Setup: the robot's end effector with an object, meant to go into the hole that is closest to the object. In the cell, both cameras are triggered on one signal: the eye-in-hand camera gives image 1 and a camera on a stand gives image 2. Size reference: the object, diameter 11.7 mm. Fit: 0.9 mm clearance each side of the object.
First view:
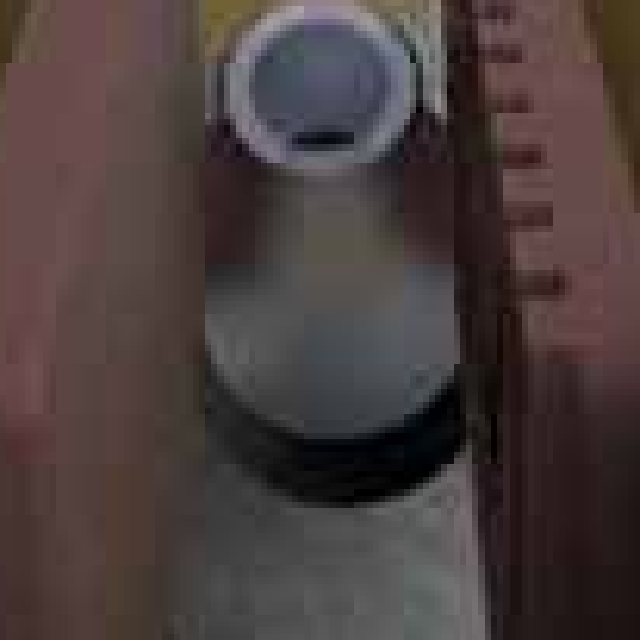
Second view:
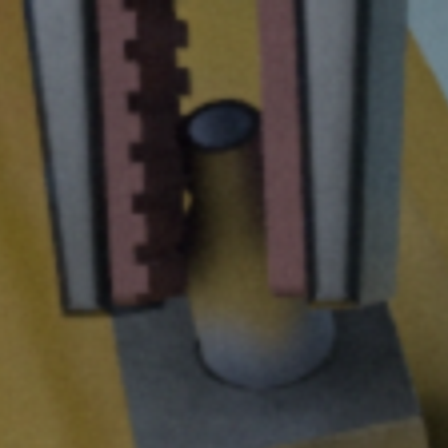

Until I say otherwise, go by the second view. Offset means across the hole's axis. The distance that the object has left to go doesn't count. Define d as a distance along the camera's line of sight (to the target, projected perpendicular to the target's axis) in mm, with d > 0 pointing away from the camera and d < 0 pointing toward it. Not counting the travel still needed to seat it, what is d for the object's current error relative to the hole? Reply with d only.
-1.7

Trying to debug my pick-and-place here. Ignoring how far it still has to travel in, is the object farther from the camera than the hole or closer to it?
Closer

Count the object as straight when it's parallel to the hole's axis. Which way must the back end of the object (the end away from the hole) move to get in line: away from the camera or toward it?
Away from the camera

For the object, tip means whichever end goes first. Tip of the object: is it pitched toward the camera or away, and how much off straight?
Away, 4°

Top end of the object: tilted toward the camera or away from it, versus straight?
Toward
